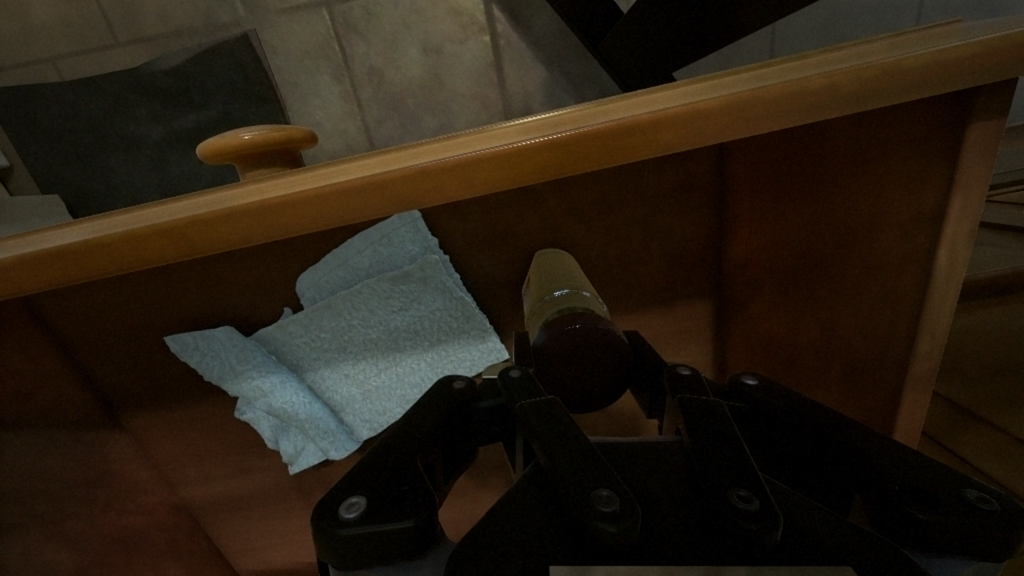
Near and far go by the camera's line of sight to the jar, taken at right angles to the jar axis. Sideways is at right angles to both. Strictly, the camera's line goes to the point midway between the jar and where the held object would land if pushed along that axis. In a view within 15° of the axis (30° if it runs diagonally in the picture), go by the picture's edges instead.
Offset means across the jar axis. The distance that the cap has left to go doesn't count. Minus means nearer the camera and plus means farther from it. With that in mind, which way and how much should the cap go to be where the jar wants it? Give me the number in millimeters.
-4 mm
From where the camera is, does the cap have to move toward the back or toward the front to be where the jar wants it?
front
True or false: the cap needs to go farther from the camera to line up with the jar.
False
